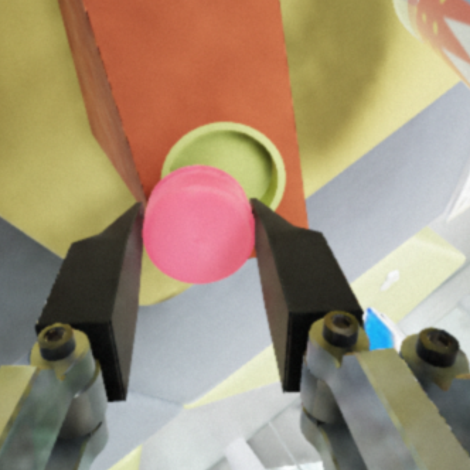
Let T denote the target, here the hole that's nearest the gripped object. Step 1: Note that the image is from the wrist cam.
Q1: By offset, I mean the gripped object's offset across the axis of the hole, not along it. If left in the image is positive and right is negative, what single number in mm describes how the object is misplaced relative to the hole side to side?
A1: +8.7 mm
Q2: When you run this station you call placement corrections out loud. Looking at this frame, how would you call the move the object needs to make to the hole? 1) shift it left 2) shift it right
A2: 2
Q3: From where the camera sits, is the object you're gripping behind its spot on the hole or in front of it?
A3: Behind
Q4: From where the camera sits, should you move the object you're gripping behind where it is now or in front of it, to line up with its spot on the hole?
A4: In front
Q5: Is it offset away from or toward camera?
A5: Away
